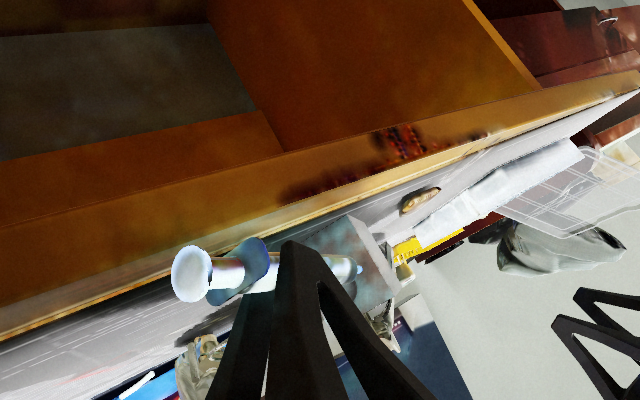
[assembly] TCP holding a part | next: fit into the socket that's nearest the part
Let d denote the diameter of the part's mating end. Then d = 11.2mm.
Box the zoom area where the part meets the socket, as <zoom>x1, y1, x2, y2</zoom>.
<zoom>290, 190, 430, 330</zoom>
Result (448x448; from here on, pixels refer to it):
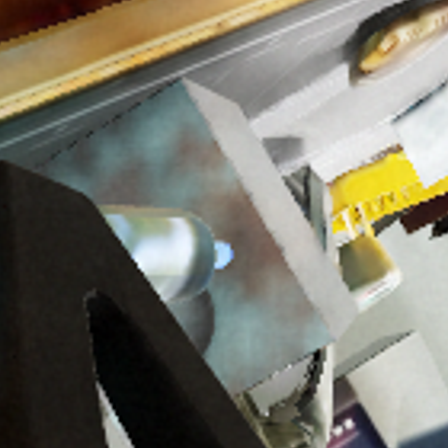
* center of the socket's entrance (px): (160, 317)
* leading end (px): (221, 253)
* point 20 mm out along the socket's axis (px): (124, 331)
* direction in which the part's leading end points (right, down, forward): [0.54, 0.14, 0.83]
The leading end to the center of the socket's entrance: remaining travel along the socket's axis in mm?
Unclear when looking along the axis: roughly 0 to 15 mm. A side view would settle it.
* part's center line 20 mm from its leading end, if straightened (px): (191, 260)
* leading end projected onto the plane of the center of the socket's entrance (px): (229, 251)
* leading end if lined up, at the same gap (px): (149, 321)
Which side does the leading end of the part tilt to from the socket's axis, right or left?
right
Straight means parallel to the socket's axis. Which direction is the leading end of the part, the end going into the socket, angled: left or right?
right
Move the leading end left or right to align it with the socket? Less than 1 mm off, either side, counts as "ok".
left
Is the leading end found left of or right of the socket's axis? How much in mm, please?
right, 9.7 mm
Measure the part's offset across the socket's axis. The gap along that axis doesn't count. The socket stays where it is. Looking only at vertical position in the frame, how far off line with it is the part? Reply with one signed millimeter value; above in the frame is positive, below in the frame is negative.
+9.0 mm
